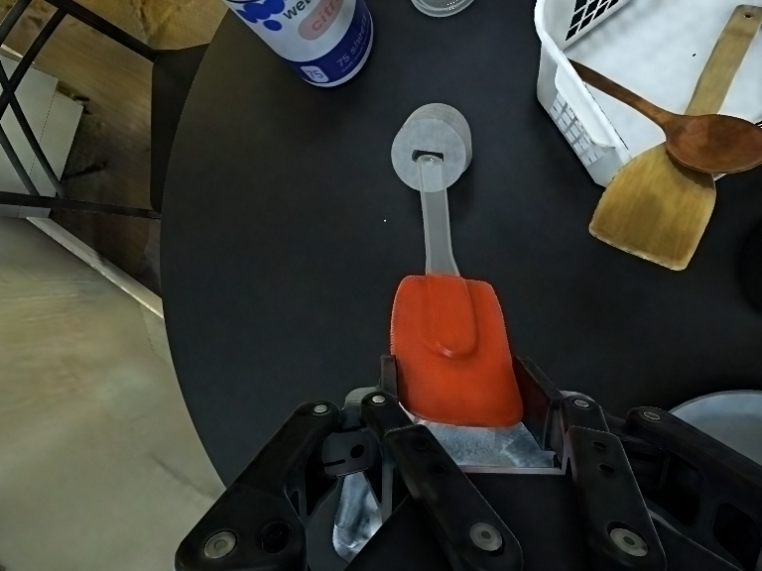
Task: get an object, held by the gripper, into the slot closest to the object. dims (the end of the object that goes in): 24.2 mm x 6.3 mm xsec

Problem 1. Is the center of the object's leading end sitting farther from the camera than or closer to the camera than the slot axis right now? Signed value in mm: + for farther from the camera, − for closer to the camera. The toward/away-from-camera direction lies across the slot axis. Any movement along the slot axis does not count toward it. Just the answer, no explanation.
-2.5
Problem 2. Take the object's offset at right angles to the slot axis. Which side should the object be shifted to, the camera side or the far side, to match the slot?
The far side, 2.5 mm.
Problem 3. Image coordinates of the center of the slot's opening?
(427, 157)
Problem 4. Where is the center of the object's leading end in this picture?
(428, 156)
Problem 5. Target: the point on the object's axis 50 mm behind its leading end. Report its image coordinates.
(432, 183)
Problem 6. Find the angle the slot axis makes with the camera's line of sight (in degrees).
24°
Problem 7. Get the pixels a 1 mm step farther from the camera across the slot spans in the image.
1.1
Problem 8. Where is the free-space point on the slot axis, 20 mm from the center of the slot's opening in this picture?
(423, 166)
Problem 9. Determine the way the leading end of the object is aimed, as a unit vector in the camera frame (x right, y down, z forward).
[0.04, -0.69, 0.73]
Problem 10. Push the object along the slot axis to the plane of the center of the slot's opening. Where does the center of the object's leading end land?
(429, 155)
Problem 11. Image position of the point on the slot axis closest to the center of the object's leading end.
(426, 158)
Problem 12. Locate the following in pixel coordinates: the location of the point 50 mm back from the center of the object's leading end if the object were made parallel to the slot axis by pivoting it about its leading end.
(417, 181)
